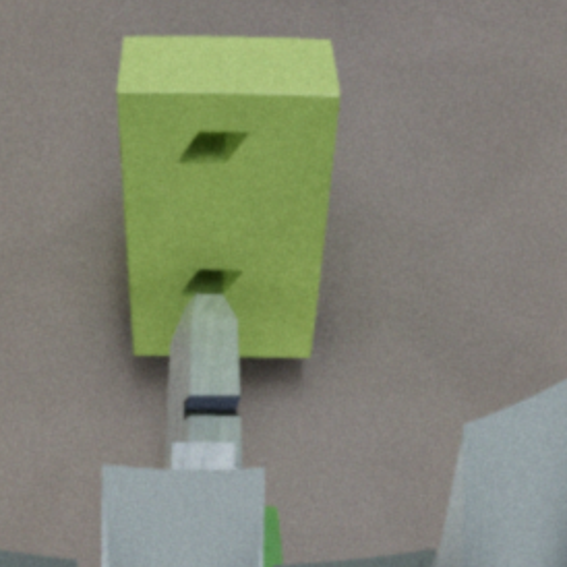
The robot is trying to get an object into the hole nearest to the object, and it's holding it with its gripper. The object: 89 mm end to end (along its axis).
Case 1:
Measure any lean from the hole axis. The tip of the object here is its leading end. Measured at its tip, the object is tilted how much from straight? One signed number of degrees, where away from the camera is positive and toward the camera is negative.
+7°
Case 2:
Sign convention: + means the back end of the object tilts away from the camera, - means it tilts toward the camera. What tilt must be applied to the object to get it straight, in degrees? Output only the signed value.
+7
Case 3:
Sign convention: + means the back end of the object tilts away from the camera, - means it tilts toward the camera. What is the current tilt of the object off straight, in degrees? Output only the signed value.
-7
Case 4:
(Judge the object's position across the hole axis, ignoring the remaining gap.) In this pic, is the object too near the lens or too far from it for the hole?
Too near
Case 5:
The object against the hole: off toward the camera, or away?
toward the camera
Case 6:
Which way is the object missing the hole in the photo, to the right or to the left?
It's missing it to the left.
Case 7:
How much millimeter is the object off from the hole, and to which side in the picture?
1.6 mm to the left
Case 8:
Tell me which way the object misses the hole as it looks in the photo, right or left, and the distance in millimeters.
Left, 1.6 millimeters
